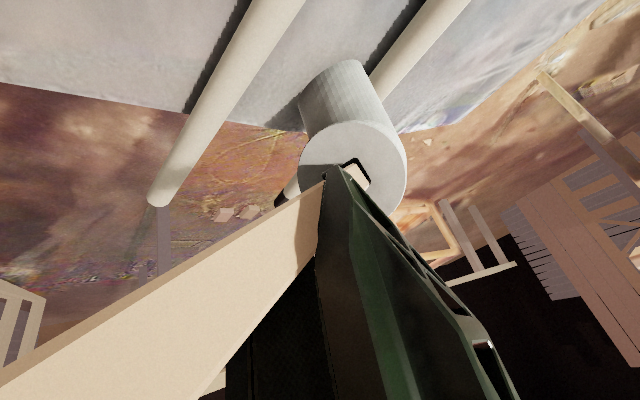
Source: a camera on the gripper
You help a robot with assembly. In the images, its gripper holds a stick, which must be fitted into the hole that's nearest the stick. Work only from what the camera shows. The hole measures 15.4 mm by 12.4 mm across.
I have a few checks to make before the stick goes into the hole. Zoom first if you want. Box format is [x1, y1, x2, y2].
[300, 140, 400, 240]
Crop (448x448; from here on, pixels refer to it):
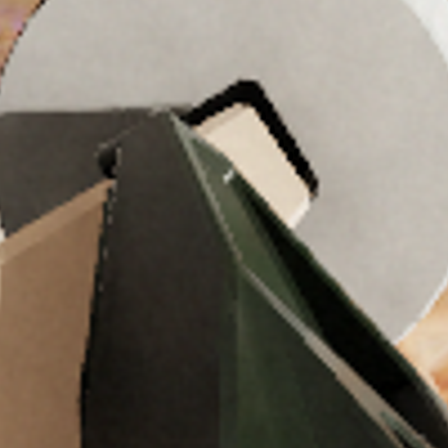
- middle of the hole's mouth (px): [216, 174]
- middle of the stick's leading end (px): [216, 193]
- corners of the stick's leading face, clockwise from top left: [120, 185], [244, 97], [317, 203], [189, 284]
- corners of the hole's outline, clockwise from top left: [111, 158], [252, 71], [326, 192], [182, 271]
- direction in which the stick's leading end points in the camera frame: [0.34, -0.26, 0.90]
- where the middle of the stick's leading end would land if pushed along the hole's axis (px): [221, 187]
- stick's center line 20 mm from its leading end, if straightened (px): [160, 261]

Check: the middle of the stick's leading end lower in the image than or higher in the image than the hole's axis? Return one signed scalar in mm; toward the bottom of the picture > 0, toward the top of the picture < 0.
+1

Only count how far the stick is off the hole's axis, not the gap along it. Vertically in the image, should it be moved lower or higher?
Higher

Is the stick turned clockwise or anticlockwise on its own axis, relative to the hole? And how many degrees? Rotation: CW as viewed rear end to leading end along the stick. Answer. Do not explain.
anticlockwise, 4.0 deg

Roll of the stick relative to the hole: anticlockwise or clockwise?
anticlockwise

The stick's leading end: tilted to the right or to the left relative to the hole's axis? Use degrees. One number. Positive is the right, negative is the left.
+2.4

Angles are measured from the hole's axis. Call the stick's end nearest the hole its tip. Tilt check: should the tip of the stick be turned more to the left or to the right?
left

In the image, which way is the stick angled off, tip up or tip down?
Tip down

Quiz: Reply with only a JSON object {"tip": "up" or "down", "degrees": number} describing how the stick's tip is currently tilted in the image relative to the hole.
{"tip": "down", "degrees": 2.3}
